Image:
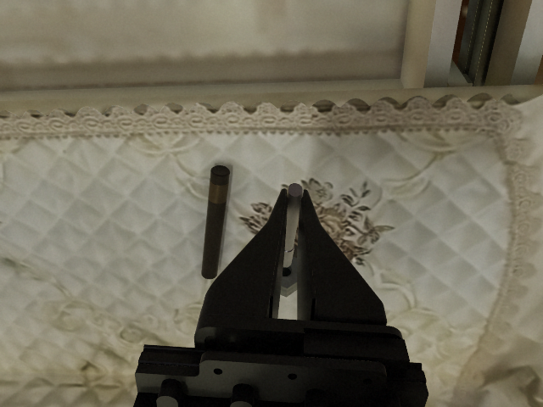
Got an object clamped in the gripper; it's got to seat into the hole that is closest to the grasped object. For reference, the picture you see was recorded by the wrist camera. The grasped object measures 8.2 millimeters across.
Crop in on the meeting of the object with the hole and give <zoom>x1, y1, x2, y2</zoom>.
<zoom>240, 210, 340, 310</zoom>
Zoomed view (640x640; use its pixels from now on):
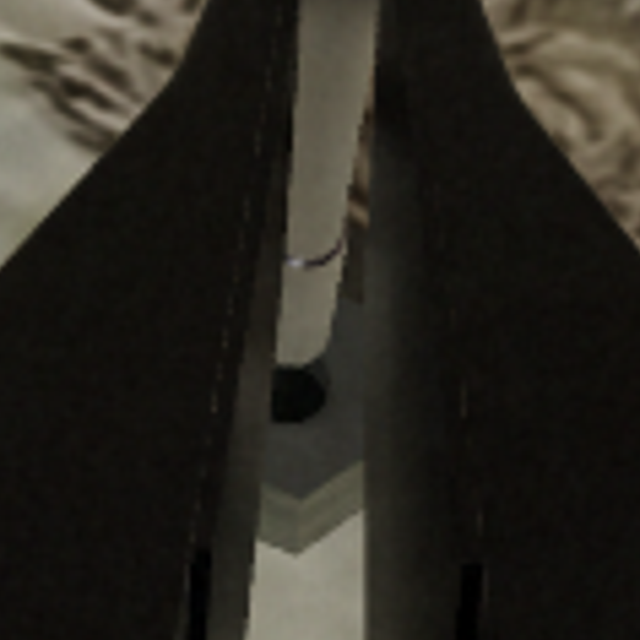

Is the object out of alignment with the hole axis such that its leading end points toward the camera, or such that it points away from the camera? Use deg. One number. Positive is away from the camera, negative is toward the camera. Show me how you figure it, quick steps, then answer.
If it were straight, the object would be seen about 16° from end-on
It's seen about 12° from end-on
Its back end leans 16 - 12 = 4° toward the camera, so its leading end points away from the camera
So: 4

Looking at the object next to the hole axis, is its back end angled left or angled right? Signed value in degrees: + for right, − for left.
1
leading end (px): (292, 329)
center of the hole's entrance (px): (287, 382)
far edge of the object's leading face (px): (294, 292)
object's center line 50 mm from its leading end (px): (306, 225)
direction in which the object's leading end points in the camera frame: [0.00, 0.32, 0.95]
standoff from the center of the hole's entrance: 21.5 mm
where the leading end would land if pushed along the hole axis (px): (289, 379)
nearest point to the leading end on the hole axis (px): (290, 332)
